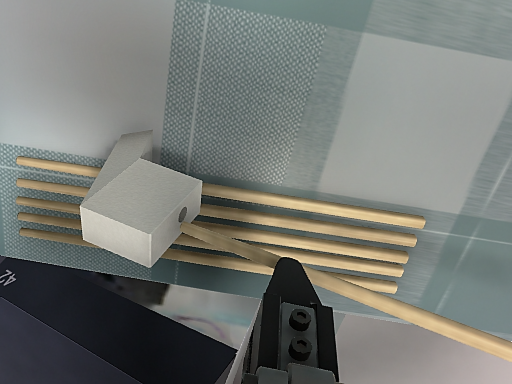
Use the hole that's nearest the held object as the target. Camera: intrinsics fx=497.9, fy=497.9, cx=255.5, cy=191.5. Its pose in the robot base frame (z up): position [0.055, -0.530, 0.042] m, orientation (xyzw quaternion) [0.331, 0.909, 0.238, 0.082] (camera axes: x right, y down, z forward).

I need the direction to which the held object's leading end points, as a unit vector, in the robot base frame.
[0.58, -0.75, -0.32]
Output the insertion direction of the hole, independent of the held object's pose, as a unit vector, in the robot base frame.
[0.59, -0.71, -0.38]
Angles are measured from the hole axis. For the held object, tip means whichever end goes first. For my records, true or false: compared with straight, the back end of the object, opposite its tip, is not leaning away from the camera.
False
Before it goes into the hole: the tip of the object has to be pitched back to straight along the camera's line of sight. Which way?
Away from the lens
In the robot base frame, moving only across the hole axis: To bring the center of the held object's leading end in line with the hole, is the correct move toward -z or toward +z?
-z
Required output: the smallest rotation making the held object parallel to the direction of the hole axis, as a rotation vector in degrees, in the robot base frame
[4, 2, 2]
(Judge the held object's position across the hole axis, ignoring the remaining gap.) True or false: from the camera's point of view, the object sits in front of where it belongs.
True
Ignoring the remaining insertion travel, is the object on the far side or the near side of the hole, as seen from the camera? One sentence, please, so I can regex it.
It is on the near side.
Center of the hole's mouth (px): [182, 214]
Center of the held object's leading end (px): [181, 225]
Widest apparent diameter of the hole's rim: 17 px
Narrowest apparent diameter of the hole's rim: 6 px
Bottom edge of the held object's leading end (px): [179, 231]
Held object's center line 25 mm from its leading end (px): [243, 249]
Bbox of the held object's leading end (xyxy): [178, 220, 183, 231]
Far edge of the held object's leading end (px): [182, 226]
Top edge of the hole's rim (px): [186, 206]
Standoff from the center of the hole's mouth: 2 mm
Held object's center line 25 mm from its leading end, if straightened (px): [242, 250]
